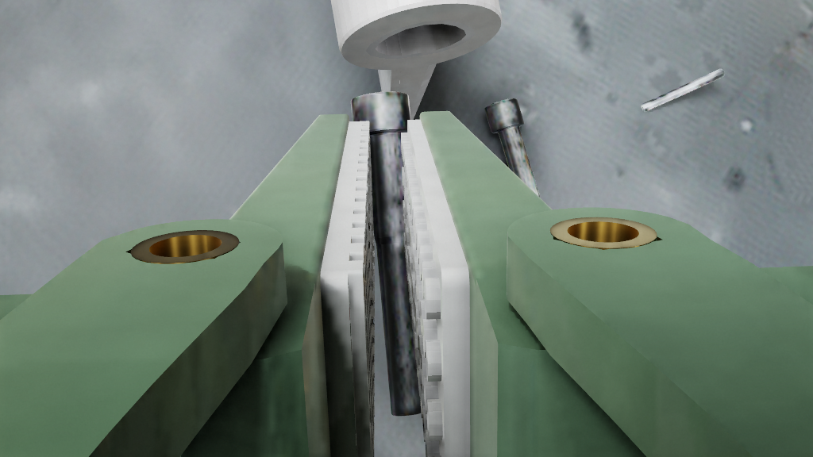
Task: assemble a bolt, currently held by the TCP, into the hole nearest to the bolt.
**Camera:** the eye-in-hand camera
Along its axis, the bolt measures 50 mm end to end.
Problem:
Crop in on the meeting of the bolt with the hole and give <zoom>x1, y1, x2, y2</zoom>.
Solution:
<zoom>160, 0, 570, 410</zoom>
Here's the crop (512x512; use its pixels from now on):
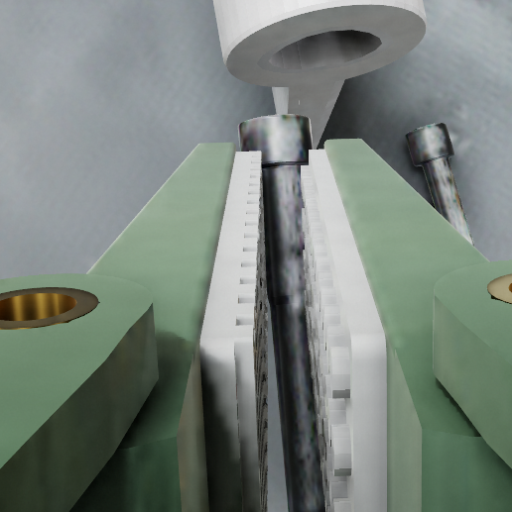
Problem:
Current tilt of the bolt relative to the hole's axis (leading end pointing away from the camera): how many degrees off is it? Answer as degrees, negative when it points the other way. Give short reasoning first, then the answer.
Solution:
If it were straight, the bolt would be seen about 73° from end-on
It's seen about 77° from end-on
Its rear end leans 77 - 73 = 4° away from the camera, so its leading end points towards the camera
Answer: -4
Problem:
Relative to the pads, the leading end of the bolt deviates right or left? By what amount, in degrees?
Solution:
3° left
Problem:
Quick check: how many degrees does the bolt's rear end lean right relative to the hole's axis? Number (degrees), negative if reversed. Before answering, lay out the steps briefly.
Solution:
Leading end at (274, 119)
30 mm back along its center line: (296, 354)
If it were straight, that would be at (315, 351)
The difference has a component of 19.9 px left
At about 8.07 px/mm, that's 19.9 / 8.07 = 2.5 mm
Its rear end leans asin(2.5 / 30) = 5° that way, so its leading end points right
Answer: -5
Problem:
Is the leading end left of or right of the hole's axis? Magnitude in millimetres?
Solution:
8.1 mm left
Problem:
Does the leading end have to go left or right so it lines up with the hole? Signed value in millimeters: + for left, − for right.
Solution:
-8.1
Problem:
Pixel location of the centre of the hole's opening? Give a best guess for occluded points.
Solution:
(326, 49)
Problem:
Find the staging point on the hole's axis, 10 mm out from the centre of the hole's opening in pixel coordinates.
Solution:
(340, 123)
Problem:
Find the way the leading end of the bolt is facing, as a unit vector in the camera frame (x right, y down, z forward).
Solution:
[-0.10, -0.99, 0.06]
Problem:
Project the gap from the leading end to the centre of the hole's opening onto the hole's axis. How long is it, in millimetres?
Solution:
7.9 mm
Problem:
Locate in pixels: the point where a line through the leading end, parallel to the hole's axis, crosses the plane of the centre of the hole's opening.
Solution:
(263, 60)
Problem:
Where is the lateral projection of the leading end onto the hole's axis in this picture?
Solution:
(337, 108)
